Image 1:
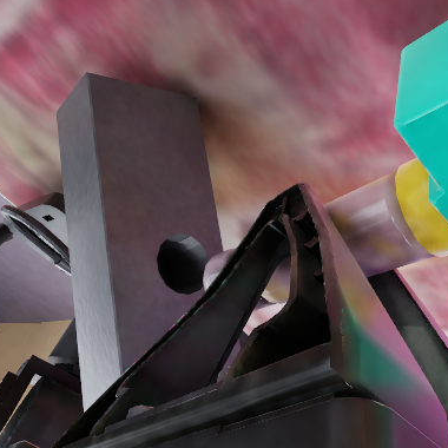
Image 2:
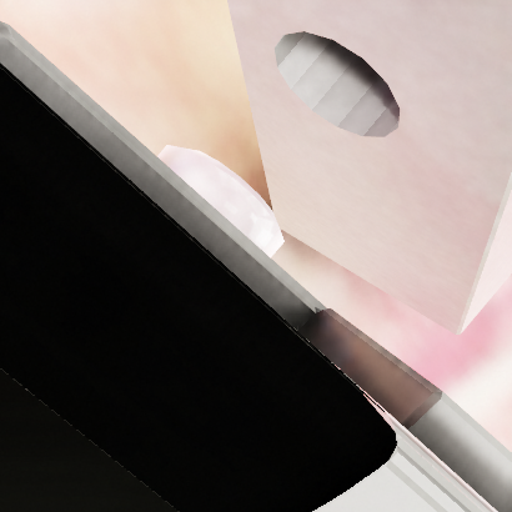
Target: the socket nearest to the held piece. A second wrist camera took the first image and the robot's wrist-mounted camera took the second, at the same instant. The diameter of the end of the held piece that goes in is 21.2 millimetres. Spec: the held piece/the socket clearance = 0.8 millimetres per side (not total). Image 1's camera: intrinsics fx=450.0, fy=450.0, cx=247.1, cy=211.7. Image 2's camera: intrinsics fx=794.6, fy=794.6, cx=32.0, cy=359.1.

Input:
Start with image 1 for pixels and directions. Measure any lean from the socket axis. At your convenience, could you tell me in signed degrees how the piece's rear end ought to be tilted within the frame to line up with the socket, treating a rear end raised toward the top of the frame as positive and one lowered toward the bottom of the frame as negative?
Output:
-3°
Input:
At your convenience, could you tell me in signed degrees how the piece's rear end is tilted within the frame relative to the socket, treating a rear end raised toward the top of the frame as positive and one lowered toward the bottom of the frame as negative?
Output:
+3°
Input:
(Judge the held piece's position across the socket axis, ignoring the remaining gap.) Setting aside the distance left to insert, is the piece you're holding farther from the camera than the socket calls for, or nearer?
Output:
Nearer
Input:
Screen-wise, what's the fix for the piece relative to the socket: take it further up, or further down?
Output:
Take it further up on the screen.
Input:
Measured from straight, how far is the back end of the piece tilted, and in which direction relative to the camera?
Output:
3°, away from the camera
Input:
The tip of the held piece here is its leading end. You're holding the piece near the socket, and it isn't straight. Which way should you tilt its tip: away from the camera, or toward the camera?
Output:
away
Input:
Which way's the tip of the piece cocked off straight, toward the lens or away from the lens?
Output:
Toward
